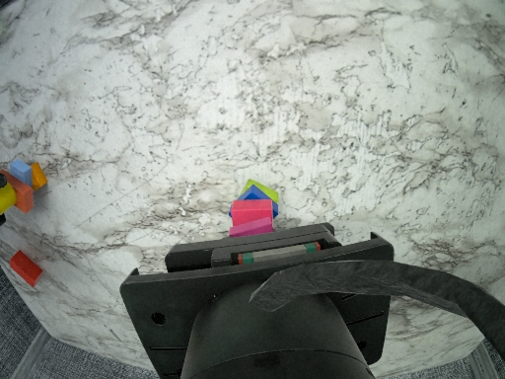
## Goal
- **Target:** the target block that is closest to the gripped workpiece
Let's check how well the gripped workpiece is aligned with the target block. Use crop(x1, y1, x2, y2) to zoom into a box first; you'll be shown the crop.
crop(200, 180, 300, 280)
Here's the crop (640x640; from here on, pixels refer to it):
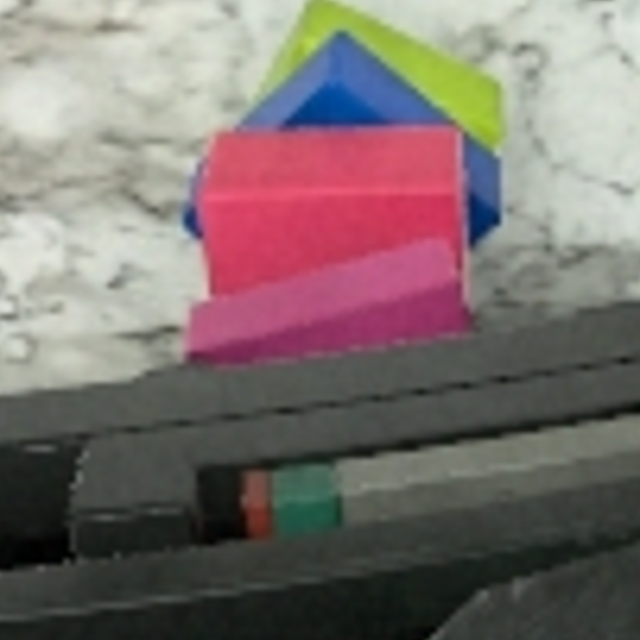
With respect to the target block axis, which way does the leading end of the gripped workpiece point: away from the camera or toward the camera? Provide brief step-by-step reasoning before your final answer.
Leading end at (351, 386)
10 mm back along its center line: (357, 423)
If it were straight, that would be at (345, 442)
The difference has a component of 17.8 px toward the camera
At about 6.92 px/mm, that's 17.8 / 6.92 = 2.6 mm
Its tail end leans asin(2.6 / 10) = 15° that way, so its leading end points away from the camera
Final answer: away
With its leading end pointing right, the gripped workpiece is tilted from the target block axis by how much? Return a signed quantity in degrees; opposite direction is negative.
-5
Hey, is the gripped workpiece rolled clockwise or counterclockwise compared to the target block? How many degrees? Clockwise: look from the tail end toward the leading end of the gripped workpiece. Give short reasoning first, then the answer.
Across its leading end, its midline runs from (226, 419) to (478, 351)
Matched to the target block, that would run from (221, 396) to (482, 374)
So it's rolled about 12° counterclockwise
Final answer: counterclockwise, 12°
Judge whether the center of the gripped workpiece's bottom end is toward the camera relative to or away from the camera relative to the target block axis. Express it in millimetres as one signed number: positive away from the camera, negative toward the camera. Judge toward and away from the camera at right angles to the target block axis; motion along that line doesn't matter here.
+3.8
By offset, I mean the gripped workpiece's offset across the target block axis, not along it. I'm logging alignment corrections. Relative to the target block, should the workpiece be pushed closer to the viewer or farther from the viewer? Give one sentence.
It should be pushed closer to the viewer.
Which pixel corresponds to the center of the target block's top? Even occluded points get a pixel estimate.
(335, 295)
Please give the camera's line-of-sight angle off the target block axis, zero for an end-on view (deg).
36°
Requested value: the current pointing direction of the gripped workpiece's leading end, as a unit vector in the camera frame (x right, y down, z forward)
[-0.05, -0.23, 0.97]
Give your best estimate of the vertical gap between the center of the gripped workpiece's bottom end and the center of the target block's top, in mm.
12.1 mm
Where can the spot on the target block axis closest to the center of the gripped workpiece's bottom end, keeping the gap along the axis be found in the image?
(327, 357)
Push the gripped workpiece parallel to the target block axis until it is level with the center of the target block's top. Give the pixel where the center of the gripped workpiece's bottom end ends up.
(358, 324)
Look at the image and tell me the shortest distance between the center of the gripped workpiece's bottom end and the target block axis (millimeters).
4.9 mm
